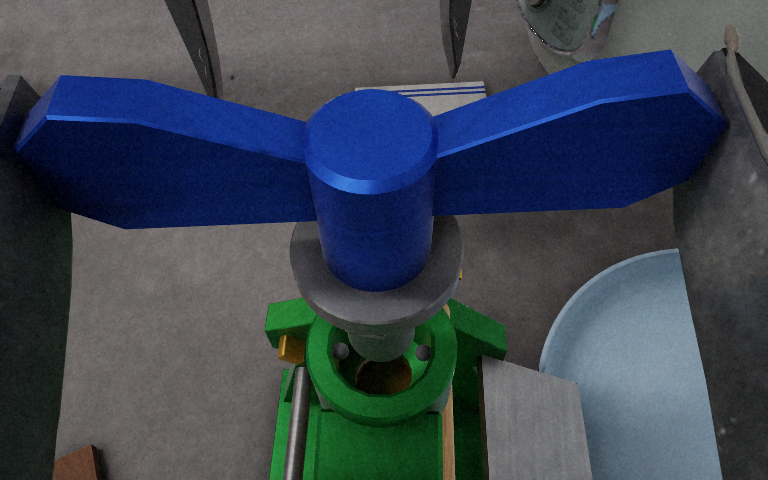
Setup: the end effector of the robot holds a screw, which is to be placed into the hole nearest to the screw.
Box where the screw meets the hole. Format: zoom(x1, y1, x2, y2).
zoom(250, 200, 520, 470)
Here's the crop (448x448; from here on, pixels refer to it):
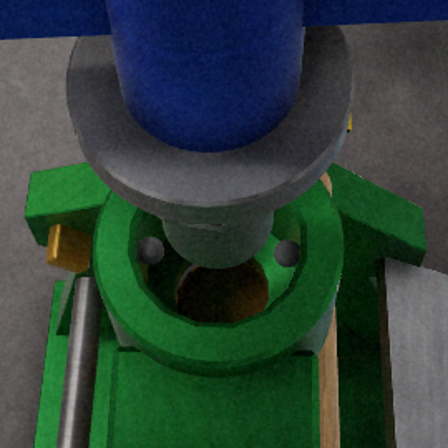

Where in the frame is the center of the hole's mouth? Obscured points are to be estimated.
(217, 239)

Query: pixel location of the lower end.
(218, 221)

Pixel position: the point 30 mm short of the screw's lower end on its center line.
(210, 74)

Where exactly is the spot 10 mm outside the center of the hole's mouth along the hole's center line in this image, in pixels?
(215, 203)

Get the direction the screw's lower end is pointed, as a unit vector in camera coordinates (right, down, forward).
[0.02, 0.54, 0.84]

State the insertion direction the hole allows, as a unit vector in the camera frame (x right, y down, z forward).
[0.02, 0.54, 0.84]

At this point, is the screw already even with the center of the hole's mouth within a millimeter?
no

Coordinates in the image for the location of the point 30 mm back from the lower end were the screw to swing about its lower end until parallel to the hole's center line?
(209, 74)

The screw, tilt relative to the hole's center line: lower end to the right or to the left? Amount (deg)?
0 deg

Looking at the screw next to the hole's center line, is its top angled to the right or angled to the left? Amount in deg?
0 deg

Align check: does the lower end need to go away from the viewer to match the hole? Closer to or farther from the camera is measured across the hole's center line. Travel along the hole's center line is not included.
yes

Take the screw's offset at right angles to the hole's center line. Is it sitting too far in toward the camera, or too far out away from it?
Too far in toward the camera

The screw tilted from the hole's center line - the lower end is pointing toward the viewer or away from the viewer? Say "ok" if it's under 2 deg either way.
ok
